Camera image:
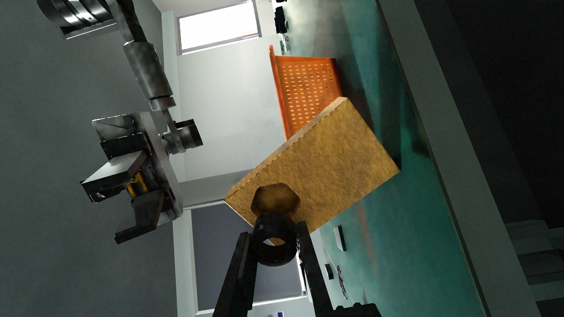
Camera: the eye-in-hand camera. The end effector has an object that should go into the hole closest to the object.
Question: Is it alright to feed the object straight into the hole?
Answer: No. Tilt the object's back end 4° away from the camera, pivoting on its leading end. Shift the object 20.1 mm towards the camera. Then push it straight in.
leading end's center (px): (274, 229)
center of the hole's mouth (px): (275, 204)
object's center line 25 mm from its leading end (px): (274, 249)
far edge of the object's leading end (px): (274, 247)
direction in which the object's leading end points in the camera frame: [-0.02, -0.27, 0.96]
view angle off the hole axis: 33°
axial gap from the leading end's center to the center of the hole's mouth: 9.1 mm
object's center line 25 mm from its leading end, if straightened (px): (274, 251)
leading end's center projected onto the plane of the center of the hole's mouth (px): (274, 223)
